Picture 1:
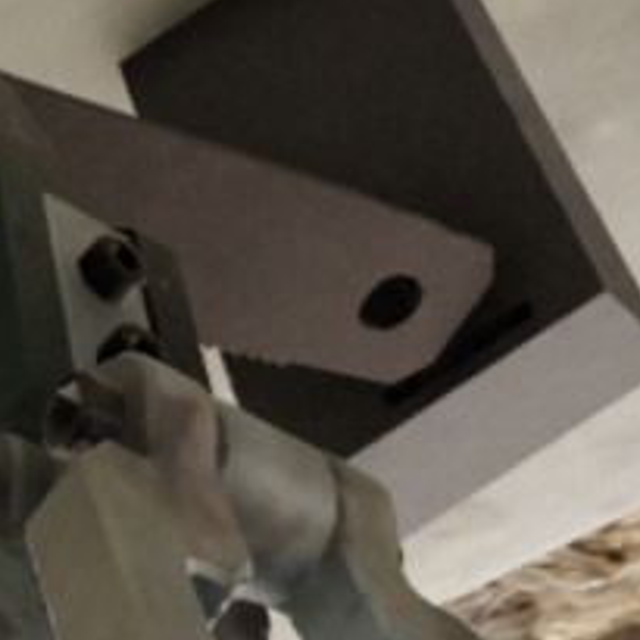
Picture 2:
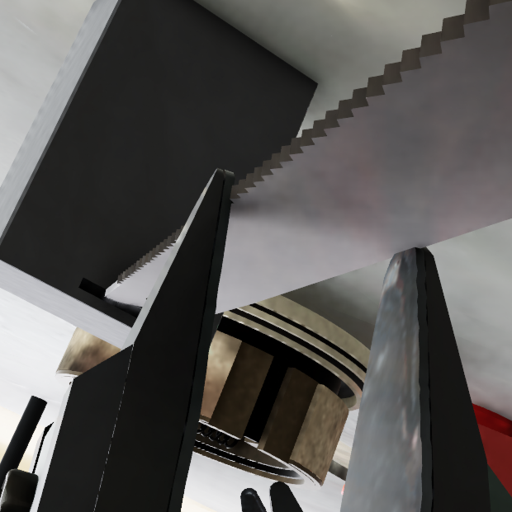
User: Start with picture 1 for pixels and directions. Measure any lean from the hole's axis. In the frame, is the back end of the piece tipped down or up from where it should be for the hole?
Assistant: down

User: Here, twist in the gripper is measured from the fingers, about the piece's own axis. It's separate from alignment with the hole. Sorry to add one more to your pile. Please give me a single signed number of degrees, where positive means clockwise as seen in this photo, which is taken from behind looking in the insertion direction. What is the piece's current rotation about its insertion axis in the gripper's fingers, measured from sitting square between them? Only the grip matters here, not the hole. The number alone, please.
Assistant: -7

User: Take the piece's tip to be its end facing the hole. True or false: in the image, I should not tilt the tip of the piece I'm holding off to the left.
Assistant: False

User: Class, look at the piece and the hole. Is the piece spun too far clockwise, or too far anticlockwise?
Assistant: anticlockwise

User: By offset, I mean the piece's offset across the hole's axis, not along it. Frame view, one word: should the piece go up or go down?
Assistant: down

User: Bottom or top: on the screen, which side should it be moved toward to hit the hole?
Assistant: bottom

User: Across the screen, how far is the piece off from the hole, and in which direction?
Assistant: 2.6 mm to the right

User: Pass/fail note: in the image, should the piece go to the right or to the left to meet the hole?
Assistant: To the left
